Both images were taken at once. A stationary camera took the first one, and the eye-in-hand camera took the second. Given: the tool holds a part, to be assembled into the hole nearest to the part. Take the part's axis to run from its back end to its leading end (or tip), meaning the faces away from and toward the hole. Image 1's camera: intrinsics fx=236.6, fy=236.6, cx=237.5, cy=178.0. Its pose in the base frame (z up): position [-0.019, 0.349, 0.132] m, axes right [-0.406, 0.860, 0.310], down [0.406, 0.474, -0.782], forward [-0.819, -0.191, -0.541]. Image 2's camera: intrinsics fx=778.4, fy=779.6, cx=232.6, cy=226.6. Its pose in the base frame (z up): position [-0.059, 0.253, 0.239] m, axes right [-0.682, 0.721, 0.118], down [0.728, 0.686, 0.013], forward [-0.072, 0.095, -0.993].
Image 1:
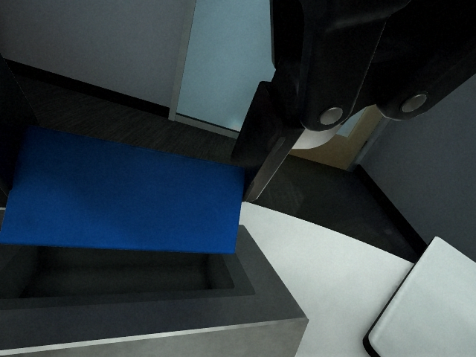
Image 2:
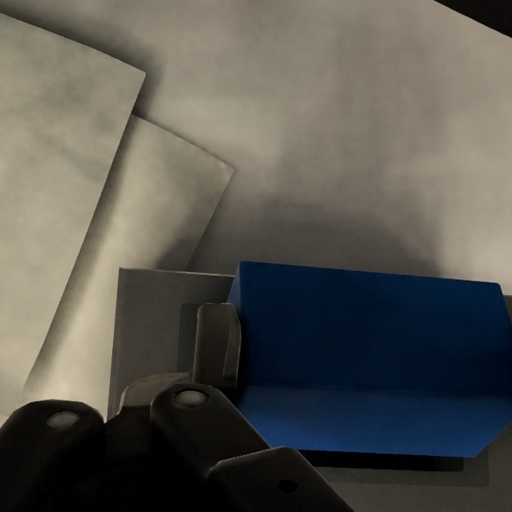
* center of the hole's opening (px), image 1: (133, 256)
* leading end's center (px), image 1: (136, 239)
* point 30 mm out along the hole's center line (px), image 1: (146, 171)
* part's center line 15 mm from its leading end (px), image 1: (144, 194)
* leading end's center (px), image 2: (342, 393)
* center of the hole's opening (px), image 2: (334, 394)
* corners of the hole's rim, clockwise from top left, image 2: (205, 317), (455, 333), (464, 472), (199, 462)
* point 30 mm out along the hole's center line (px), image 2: (375, 377)
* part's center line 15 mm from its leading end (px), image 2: (363, 361)
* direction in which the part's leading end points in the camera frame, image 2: [-0.19, 0.62, 0.76]
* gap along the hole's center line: 6.6 mm
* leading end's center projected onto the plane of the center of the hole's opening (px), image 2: (334, 396)
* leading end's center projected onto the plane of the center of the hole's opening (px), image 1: (134, 257)
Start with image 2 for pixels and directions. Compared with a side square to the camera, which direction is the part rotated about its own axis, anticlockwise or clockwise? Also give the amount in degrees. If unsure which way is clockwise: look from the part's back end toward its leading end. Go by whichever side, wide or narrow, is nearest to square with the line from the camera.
35° anticlockwise
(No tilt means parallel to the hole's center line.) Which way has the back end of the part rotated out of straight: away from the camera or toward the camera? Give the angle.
Away from the camera, 10°
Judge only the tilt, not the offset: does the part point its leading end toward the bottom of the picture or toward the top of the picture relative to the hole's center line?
down
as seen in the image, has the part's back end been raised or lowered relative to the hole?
it's been raised.
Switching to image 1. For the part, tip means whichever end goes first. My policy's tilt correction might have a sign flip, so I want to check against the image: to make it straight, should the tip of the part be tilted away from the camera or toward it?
The tip should be tilted away from the camera.
